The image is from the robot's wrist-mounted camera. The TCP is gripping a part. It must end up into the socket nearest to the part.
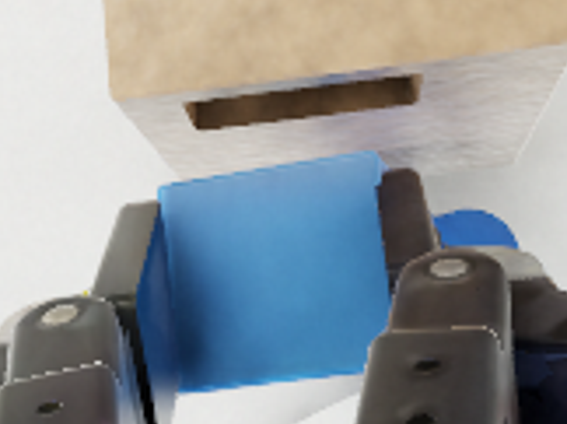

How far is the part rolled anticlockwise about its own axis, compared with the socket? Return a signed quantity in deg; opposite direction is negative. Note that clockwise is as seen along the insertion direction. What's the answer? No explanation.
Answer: +9

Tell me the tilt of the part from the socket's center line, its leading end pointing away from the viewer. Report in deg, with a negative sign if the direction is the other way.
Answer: -1

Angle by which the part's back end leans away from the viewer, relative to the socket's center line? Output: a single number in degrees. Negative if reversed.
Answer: +1

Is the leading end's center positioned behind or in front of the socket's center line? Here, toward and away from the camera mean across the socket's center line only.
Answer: In front

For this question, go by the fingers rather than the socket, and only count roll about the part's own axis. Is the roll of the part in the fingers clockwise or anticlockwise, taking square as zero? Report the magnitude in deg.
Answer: 8° anticlockwise

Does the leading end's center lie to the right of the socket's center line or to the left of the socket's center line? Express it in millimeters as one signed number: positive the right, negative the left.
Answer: -5.8

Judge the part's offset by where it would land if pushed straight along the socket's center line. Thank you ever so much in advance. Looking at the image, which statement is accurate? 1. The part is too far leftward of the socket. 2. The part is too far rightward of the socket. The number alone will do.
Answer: 1
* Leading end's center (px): (274, 172)
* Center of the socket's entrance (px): (304, 103)
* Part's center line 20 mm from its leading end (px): (291, 309)
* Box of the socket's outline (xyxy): [178, 72, 423, 131]
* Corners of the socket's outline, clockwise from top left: (178, 103), (423, 72), (419, 104), (197, 131)
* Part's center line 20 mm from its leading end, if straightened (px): (289, 309)
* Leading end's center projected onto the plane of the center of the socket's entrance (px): (265, 95)
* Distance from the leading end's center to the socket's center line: 10.0 mm
